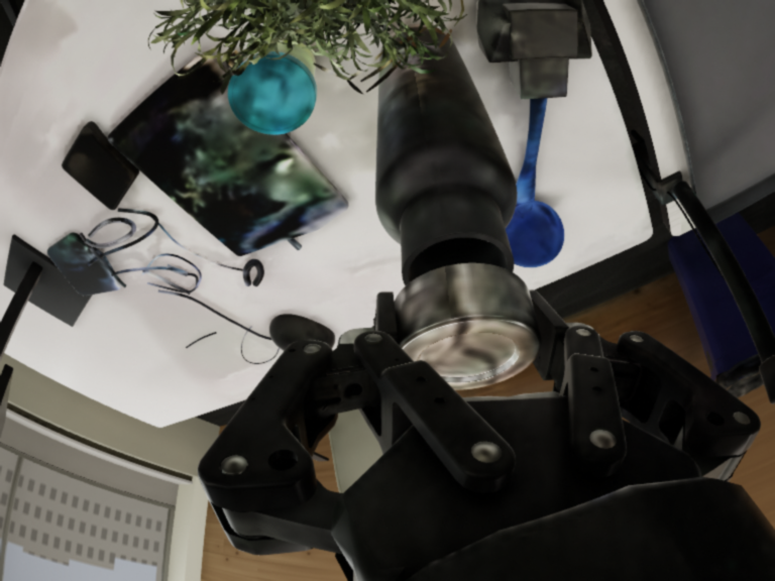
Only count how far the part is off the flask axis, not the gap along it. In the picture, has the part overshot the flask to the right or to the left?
It has overshot to the left.
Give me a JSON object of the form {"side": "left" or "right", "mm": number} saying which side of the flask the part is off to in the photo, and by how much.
{"side": "left", "mm": 1.0}
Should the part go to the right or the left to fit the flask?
It should go to the right.
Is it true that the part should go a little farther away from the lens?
No
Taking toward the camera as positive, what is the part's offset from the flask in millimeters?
-2.2 mm
